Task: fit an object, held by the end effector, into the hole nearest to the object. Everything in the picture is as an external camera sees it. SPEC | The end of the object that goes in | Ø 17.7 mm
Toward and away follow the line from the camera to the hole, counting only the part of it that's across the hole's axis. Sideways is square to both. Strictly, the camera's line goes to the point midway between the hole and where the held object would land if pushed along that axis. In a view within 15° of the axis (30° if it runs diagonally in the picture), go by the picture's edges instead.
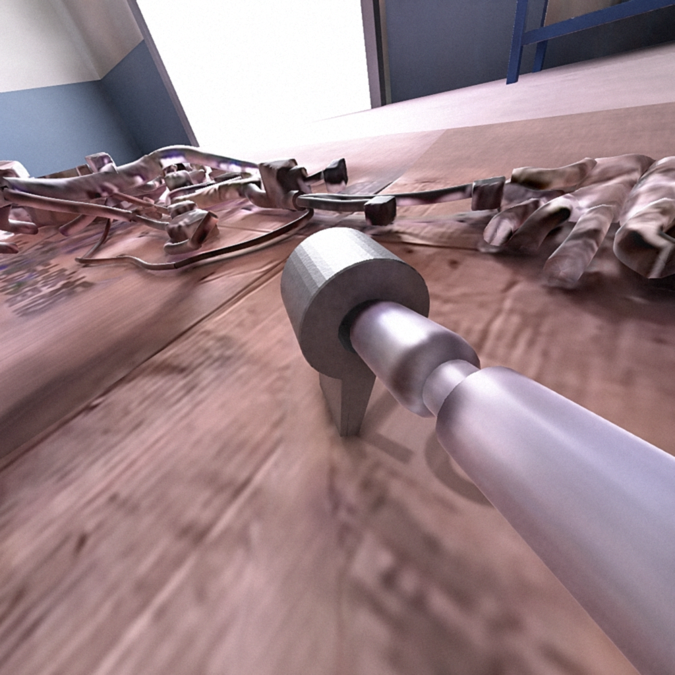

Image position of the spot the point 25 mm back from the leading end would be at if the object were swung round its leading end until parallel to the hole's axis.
[429, 392]
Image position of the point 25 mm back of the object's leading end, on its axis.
[428, 370]
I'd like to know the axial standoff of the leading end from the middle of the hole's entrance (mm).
3
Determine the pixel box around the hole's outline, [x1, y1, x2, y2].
[337, 298, 398, 353]
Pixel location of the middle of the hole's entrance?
[368, 327]
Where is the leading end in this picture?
[378, 329]
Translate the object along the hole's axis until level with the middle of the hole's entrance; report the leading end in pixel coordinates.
[373, 323]
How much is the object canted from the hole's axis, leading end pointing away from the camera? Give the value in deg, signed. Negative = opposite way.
14
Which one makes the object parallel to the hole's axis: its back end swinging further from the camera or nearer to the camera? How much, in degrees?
14 deg further
